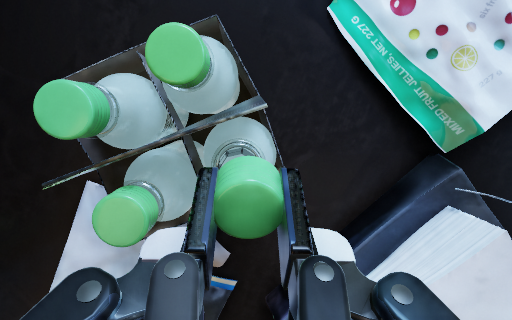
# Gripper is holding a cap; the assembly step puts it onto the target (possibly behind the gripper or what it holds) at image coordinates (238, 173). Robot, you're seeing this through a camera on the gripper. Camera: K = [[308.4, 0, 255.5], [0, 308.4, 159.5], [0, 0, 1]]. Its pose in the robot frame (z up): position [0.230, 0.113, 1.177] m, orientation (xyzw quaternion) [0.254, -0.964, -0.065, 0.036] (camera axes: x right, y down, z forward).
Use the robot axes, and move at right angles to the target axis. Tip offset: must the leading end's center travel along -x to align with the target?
no

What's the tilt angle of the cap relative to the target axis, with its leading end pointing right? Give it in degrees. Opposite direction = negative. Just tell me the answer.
1

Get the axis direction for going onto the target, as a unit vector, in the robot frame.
[0.00, 0.00, -1.00]

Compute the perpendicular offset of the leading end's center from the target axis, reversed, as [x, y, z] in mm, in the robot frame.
[3.9, 1.9, 0.0]

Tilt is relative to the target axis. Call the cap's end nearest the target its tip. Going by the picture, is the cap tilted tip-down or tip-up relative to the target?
tip-up

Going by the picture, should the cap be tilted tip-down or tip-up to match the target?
tip-down

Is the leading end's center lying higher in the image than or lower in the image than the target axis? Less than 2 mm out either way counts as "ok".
ok

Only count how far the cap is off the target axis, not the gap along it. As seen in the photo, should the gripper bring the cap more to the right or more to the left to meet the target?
It should bring it more to the left.

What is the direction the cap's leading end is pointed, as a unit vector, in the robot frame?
[0.16, -0.31, -0.94]
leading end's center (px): [248, 183]
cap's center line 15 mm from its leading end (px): [248, 207]
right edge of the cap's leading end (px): [281, 183]
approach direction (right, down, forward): [-0.04, -0.14, 0.99]

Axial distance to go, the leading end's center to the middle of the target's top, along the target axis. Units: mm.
Hard to tell when looking along the axis: probably 17 to 32 mm. A look from the side would help.
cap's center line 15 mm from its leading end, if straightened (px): [248, 193]
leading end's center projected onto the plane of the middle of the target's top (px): [247, 173]
